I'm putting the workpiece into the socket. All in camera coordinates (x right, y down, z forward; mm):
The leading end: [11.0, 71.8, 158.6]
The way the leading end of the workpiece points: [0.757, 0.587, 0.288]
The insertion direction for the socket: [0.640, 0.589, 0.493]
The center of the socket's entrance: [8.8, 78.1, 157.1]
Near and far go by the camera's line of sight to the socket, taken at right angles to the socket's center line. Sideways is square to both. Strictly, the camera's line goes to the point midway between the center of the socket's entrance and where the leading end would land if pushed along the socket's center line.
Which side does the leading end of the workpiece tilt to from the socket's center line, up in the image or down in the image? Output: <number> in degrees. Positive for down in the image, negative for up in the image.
1
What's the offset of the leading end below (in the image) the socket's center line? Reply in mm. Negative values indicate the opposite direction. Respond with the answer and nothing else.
-7
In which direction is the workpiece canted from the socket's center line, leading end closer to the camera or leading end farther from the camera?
Closer
